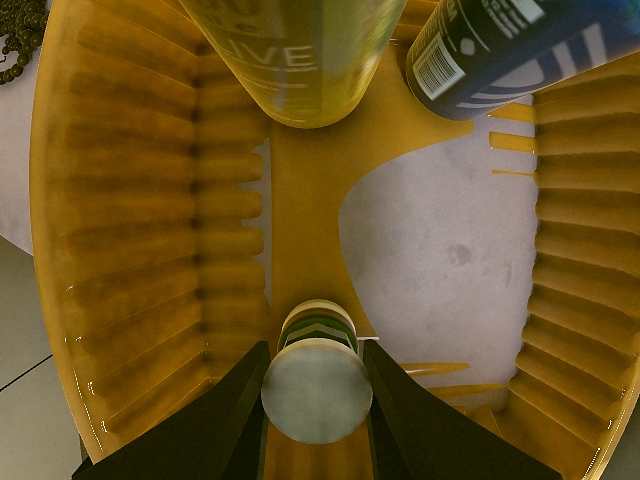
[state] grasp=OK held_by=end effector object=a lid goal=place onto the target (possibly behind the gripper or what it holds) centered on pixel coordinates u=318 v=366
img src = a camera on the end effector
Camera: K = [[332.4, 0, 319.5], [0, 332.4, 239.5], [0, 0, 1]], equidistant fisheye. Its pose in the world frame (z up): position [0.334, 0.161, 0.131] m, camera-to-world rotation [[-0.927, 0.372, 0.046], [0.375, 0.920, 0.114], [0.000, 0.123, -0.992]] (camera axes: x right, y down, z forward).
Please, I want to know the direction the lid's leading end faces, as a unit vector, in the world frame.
[0.07, 0.19, -0.98]

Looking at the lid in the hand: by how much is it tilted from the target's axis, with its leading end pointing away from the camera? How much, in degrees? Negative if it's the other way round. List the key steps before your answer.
If it were straight, the lid would be seen about 33° from end-on
It's seen about 21° from end-on
Its back end leans 33 - 21 = 12° toward the camera, so its leading end points away from the camera
=> +12

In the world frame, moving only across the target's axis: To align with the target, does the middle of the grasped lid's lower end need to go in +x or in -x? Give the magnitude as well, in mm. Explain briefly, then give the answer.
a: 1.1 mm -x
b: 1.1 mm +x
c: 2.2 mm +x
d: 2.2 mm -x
Move right ≈ 0.2 mm, along [-0.92, 0.39, 0.00]
Move away from the camera ≈ -2.3 mm, along [0.39, 0.92, 0.00]
x: 0.2 × -0.92 + -2.3 × 0.39 = -1.1 mm
=> a

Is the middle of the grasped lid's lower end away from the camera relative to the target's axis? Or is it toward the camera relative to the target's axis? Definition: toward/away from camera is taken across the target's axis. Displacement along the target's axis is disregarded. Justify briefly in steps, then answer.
Leading end at (317, 387), target at (318, 366)
Gap along the axis ≈ 9.7 mm
Pushed straight on, it lands at (317, 372)
Its miss has a component of 5.7 px away from the camera
Scale that way ≈ 2.54 px/mm
Offset = 5.7 / 2.54 = 2.2 mm
=> Away

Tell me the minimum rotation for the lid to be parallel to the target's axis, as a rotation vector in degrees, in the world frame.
[-11, 4, 0]

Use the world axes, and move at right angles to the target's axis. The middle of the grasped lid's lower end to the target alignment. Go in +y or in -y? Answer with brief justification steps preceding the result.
Move right ≈ 0.2 mm, along [-0.92, 0.39, 0.00]
Move away from the camera ≈ -2.3 mm, along [0.39, 0.92, 0.00]
y: 0.2 × 0.39 + -2.3 × 0.92 = -2.0 mm
=> -y

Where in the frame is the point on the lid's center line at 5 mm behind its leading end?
(316, 393)

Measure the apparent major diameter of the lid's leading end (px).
104 px

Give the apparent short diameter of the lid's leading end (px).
95 px

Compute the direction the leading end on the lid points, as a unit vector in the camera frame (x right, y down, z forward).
[0.00, 0.08, 1.00]

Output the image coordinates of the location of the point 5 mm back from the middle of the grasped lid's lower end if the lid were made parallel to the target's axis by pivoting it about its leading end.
(316, 396)
